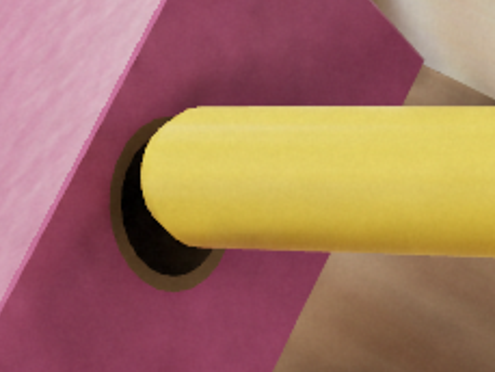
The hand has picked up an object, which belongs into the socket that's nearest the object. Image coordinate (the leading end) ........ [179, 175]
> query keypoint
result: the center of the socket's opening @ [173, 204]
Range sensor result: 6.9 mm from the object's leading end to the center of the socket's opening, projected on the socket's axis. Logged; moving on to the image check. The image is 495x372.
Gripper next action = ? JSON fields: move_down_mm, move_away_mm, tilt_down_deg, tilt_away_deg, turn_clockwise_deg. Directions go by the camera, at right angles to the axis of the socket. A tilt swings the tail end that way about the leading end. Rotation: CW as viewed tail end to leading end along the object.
{"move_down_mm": 3.0, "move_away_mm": 5.7, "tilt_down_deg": -3, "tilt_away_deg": -2, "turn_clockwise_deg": 0}
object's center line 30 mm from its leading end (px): [396, 177]
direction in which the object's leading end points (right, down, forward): [-0.73, -0.02, 0.68]
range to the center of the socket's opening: 41.4 cm
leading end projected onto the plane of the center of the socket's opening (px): [133, 178]
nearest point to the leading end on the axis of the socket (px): [218, 201]
